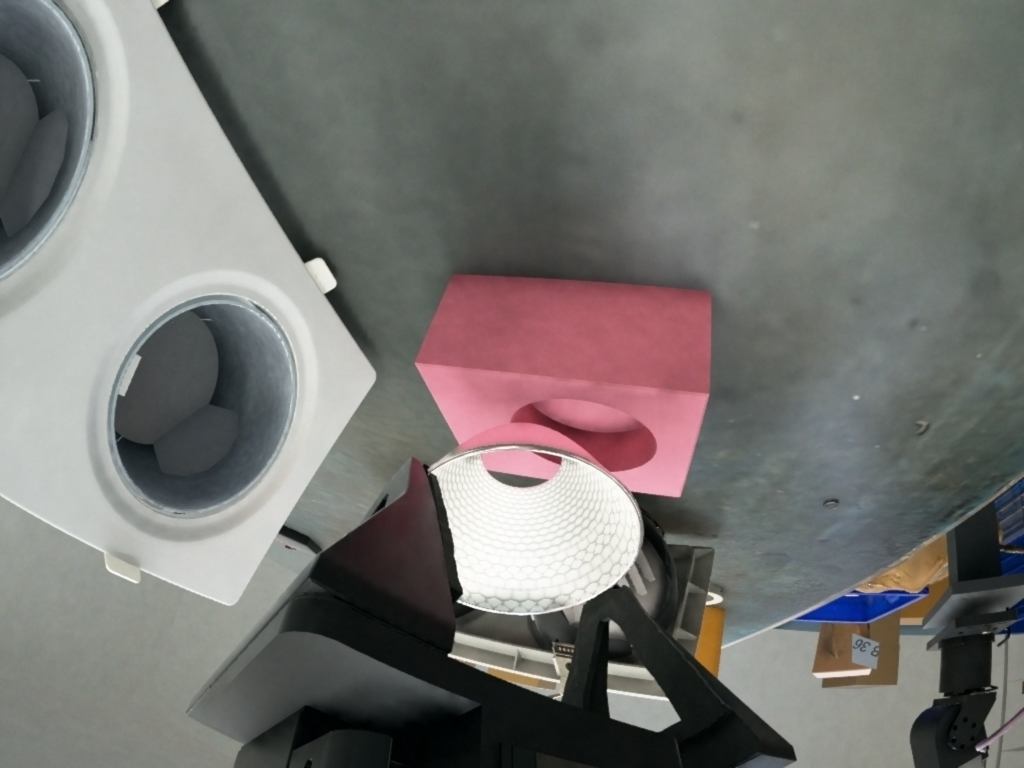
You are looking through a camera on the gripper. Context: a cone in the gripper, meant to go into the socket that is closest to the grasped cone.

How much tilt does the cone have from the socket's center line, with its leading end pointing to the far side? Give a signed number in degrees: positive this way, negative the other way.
28
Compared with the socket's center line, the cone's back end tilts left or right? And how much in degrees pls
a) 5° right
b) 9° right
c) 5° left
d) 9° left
b
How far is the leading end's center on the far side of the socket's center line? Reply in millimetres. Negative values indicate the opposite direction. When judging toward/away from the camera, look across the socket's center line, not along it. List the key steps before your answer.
Leading end at [521, 457], socket at [582, 439]
Gap along the axis ≈ 12.4 mm
Pushed straight in, it lands at [529, 427]
Its miss has a component of 0.4 px to the near side
Scale that way ≈ 1.26 px/mm
Offset = 0.4 / 1.26 = 0.3 mm
Final answer: -0.3
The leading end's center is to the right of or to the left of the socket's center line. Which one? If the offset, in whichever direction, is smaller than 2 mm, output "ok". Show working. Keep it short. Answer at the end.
Leading end at [521, 457], socket at [582, 439]
Gap along the axis ≈ 12.4 mm
Pushed straight in, it lands at [529, 427]
Its miss has a component of 54.4 px left
Scale that way ≈ 2.77 px/mm
Offset = 54.4 / 2.77 = 19.6 mm
Final answer: left
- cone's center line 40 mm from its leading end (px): [518, 542]
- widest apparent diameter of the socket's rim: 149 px
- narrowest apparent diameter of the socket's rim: 68 px
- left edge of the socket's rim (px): [510, 423]
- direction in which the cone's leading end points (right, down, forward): [0.04, -0.51, 0.86]
